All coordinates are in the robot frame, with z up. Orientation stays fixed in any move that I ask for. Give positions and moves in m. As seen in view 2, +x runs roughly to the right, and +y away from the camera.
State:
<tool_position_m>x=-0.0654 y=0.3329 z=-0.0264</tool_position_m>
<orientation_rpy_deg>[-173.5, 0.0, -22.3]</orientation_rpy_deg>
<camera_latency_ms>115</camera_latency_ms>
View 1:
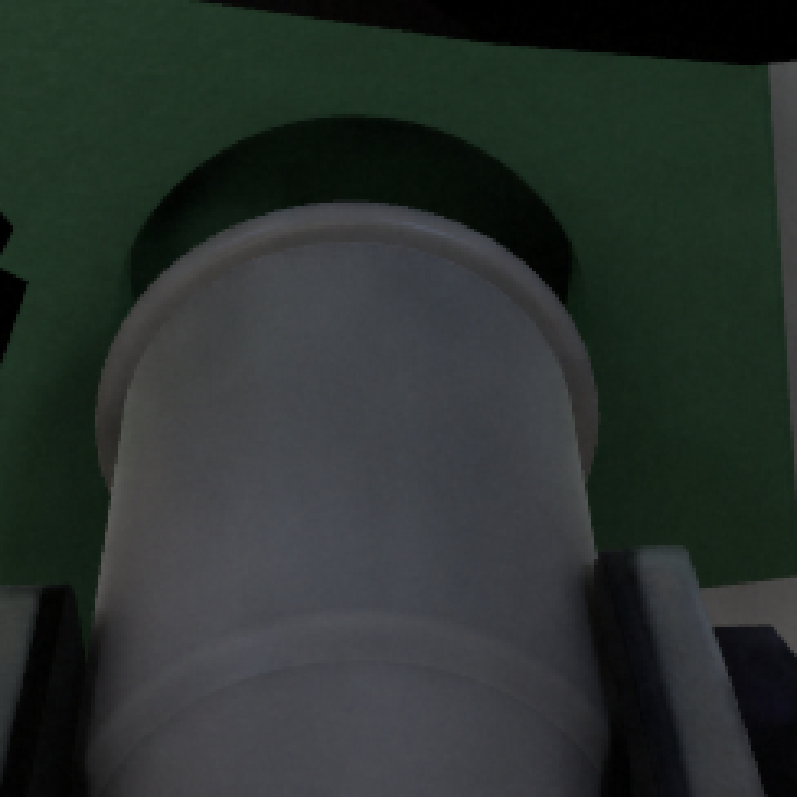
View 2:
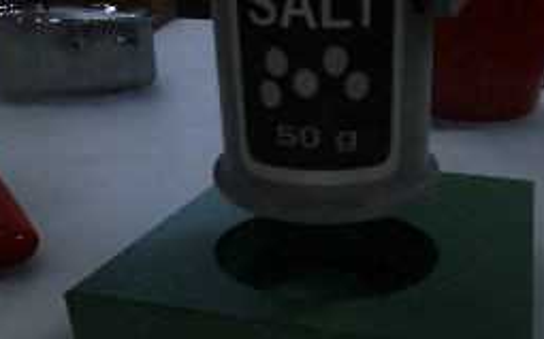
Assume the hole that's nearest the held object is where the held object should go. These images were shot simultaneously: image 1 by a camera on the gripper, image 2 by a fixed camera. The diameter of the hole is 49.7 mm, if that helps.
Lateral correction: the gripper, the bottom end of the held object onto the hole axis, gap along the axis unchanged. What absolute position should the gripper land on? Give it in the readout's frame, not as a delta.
x=-0.0652 y=0.3323 z=-0.0264
